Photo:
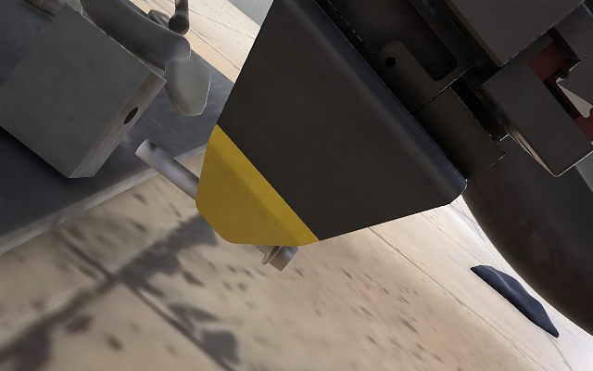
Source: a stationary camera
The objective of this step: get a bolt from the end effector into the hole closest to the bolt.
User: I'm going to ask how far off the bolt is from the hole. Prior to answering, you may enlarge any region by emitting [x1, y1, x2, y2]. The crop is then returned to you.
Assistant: [60, 60, 230, 230]
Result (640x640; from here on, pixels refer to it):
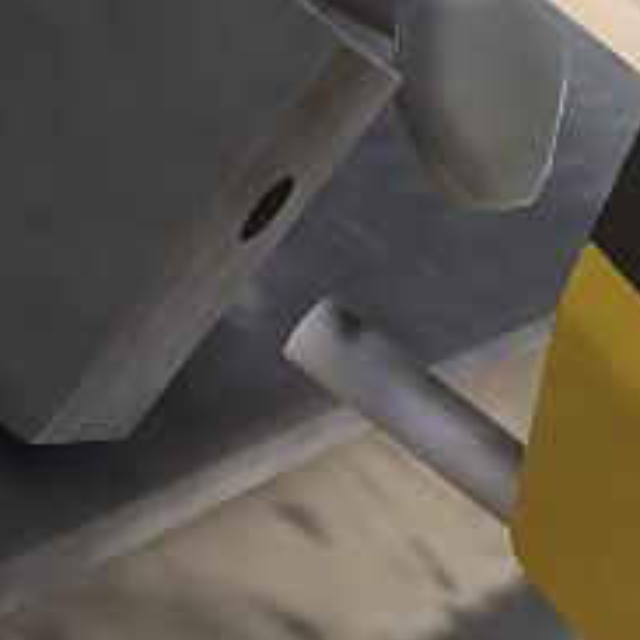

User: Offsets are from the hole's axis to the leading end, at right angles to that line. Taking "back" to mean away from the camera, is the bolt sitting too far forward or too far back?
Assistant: too far forward

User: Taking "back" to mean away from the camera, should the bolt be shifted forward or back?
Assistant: back

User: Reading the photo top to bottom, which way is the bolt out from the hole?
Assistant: Toward the bottom

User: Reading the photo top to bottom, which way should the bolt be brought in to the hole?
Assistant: Toward the top
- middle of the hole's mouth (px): (267, 209)
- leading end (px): (308, 325)
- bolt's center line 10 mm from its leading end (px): (414, 407)
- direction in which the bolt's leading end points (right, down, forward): [-0.79, -0.61, -0.04]
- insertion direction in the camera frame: [-0.79, -0.62, -0.02]
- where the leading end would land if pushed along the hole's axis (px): (209, 248)
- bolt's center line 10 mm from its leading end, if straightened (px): (413, 408)
